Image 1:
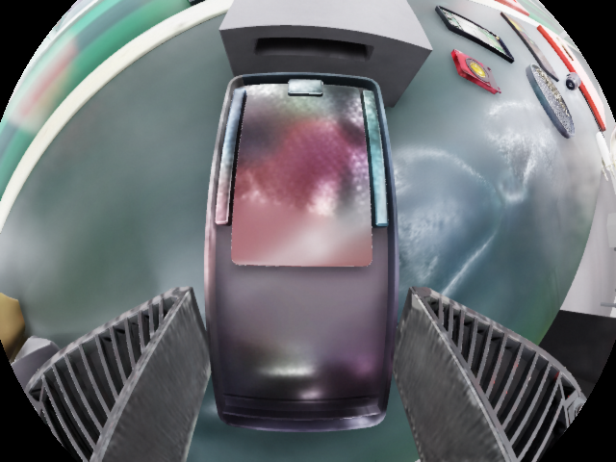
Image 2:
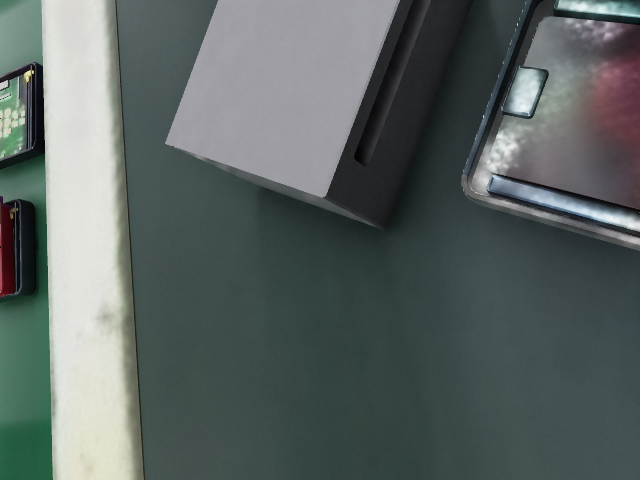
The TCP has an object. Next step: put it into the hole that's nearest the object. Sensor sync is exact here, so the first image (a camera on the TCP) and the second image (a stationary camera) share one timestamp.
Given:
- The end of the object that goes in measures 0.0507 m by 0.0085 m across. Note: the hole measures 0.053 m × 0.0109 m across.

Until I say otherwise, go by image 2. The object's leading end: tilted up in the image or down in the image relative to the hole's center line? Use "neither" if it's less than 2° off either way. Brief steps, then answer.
Leading end at (495, 93)
20 mm back along its center line: (589, 110)
If it were straight, that would be at (589, 112)
The difference has a component of 1.5 px up in the image
At about 5.06 px/mm, that's 1.5 / 5.06 = 0.3 mm
Its tail end leans asin(0.3 / 20) = 1° that way, so its leading end points down in the image
So: neither
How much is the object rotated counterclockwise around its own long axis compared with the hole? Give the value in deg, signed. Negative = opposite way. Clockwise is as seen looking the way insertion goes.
2
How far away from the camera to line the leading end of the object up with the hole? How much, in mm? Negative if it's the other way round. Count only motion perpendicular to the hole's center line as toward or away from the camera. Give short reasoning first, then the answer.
Image 2: leading end at (495, 93), hole at (395, 70)
Image 1: leading end at (304, 79), hole at (312, 47)
Let g be the gap along the axis, d the offset away from image 2's camera, and s the offset downward in image 2
s ≈ 0.6 mm
In image 2 it looks 23.6 mm out along the axis: 0.92 g + 0.39 d = 23.6
In image 1 it looks 12.0 mm out along the axis: 0.61 g + 0.76 d + 0.23 s = 12.0
Solving: g = 28.9 mm, d = -7.6 mm
So: 7.6
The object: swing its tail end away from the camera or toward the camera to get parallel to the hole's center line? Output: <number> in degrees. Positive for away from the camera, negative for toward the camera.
1
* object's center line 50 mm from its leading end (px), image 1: (300, 223)
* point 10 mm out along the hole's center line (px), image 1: (312, 60)
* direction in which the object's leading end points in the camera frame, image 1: [0.01, -0.99, 0.12]
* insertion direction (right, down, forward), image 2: [-0.84, -0.33, 0.44]
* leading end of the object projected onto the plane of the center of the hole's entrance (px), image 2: (383, 70)
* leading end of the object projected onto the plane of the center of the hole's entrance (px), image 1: (305, 34)
